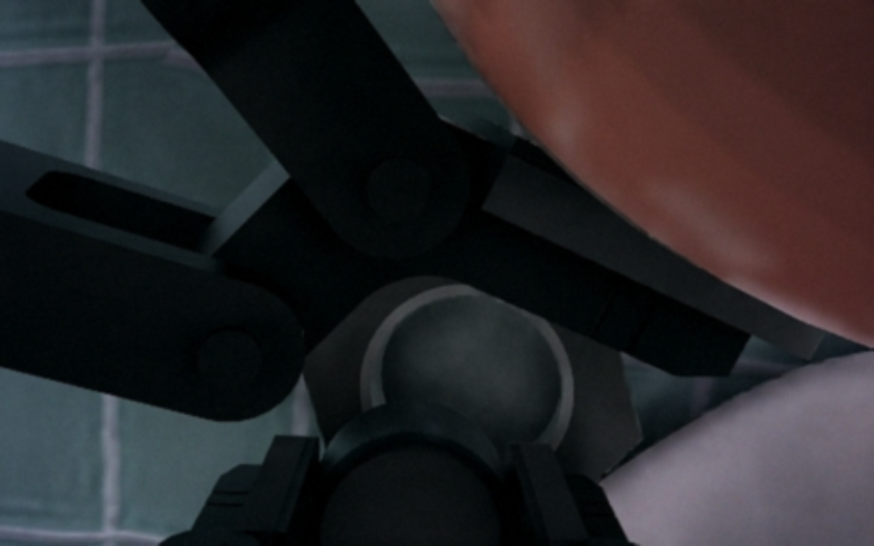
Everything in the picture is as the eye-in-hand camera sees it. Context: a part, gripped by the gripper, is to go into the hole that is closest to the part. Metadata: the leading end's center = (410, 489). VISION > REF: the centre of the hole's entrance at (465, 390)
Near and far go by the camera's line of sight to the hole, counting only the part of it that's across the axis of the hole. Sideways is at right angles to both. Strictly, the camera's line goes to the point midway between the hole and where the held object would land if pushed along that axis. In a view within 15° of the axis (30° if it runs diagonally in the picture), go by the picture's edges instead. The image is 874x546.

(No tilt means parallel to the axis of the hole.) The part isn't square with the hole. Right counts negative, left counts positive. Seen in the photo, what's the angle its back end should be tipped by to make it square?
9.3°
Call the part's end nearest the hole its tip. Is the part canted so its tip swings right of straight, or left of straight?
Left
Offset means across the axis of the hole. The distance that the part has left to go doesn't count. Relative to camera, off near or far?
Far
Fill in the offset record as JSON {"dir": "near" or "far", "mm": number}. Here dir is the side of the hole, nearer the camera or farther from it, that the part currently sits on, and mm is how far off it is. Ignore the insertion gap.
{"dir": "far", "mm": 17.7}
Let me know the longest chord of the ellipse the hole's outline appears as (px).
193 px
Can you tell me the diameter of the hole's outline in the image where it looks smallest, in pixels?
186 px
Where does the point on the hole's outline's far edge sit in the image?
(429, 475)
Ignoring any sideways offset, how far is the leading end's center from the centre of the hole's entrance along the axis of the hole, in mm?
Unclear from nearly end-on: probably 2 to 19 mm. A side view would settle it.
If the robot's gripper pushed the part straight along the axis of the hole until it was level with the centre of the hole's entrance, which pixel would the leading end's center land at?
(414, 481)
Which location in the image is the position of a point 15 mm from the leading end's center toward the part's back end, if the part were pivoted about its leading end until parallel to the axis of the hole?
(395, 523)
